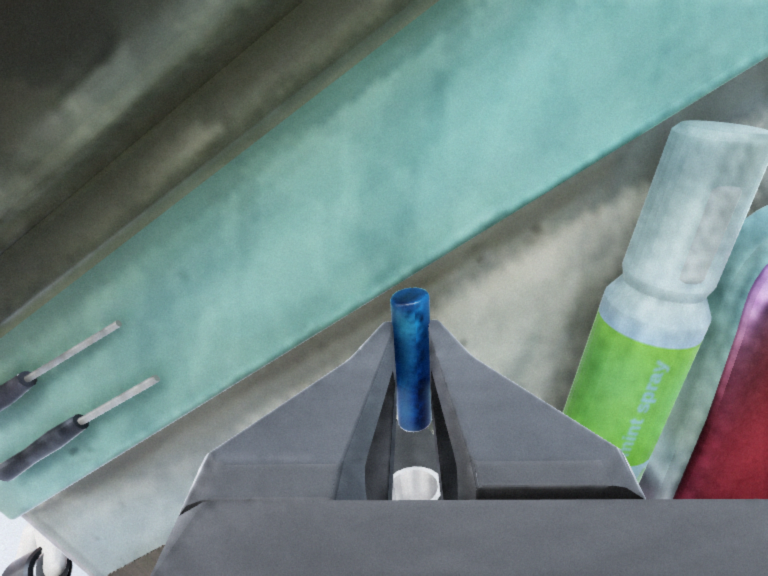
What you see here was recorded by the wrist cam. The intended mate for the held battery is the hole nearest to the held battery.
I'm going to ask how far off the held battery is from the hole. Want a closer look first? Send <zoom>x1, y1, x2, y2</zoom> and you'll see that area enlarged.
<zoom>300, 276, 600, 576</zoom>
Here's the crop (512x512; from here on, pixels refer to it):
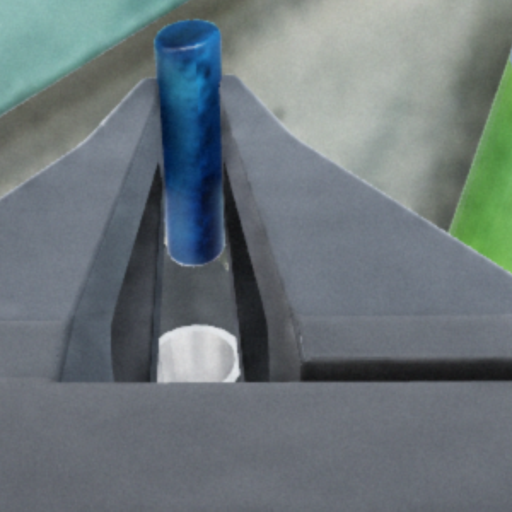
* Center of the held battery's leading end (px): [196, 248]
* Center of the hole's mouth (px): [191, 361]
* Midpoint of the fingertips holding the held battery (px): [190, 107]
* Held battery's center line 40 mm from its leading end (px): [185, 48]
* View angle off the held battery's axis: 48.9°
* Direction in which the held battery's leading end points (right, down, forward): [0.07, 0.90, 0.42]
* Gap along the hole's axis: 23 mm
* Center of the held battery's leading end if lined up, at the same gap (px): [178, 259]
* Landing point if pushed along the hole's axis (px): [208, 350]
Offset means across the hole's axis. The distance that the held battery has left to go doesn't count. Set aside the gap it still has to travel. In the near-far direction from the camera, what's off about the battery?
It's too far from the camera.
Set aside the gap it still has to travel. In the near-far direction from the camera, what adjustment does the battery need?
Move it nearer the camera.
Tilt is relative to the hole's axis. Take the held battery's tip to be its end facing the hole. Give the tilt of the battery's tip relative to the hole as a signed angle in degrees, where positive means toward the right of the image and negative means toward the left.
-2.8°
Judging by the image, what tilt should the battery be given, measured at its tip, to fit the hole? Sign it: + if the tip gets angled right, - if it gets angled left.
2.8°
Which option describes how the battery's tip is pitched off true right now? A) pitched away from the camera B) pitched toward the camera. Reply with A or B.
A
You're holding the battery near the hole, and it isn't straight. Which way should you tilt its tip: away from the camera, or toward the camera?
toward
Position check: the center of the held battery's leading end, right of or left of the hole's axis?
Right
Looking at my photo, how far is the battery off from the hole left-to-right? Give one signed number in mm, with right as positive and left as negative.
+3 mm
